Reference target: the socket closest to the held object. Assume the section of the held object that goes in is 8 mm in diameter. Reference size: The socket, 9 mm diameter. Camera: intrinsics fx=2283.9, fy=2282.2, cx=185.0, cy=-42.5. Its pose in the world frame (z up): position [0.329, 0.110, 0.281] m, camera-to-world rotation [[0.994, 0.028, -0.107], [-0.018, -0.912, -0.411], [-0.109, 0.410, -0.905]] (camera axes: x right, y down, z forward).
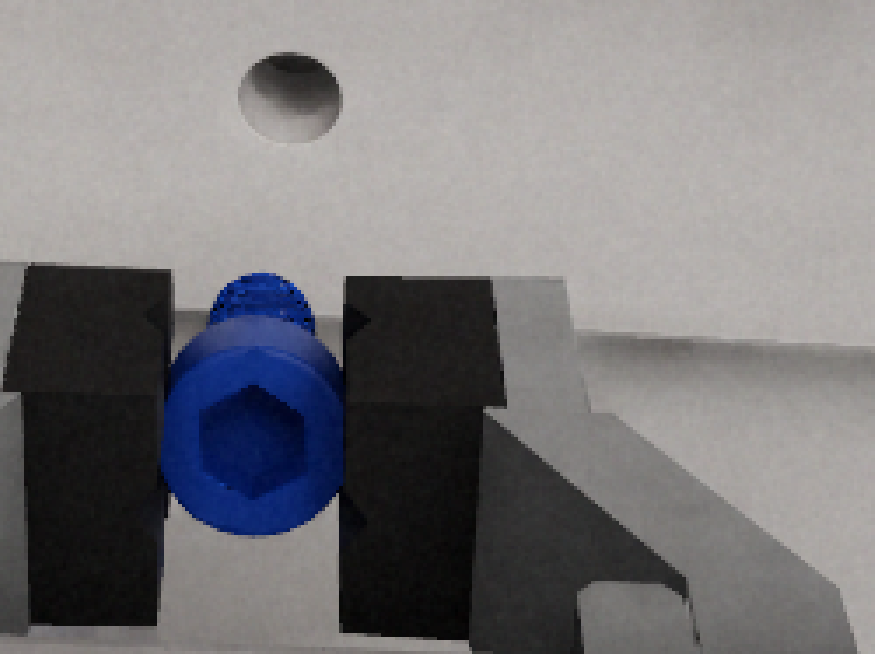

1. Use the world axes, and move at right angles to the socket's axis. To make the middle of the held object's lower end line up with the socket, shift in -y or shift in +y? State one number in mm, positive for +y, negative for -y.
1.7

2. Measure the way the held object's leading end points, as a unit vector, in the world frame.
[-0.06, -0.31, -0.95]

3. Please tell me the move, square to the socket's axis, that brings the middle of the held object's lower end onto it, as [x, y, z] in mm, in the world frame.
[-0.1, 1.7, 0.0]

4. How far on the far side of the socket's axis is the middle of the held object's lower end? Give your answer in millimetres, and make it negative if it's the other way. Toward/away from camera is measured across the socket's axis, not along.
1.7

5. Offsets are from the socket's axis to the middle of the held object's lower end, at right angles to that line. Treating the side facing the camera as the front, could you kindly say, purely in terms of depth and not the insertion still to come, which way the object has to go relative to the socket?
Toward the front

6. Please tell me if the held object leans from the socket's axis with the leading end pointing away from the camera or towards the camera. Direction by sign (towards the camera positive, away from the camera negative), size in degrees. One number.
-18

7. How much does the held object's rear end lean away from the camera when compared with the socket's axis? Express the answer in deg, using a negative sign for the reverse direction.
-18

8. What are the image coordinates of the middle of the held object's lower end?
[262, 324]

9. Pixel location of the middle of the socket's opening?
[290, 100]

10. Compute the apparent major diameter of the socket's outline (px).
102 px

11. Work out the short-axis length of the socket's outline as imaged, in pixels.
90 px

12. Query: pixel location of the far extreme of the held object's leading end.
[255, 376]

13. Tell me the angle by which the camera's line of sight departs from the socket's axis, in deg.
28°

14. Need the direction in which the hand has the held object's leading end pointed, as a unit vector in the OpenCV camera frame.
[0.05, -0.11, 0.99]

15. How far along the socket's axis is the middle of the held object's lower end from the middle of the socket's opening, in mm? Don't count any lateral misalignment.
33.2 mm

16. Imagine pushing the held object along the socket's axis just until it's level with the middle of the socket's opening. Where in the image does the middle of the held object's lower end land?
[291, 117]

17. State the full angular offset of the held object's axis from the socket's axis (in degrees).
18°
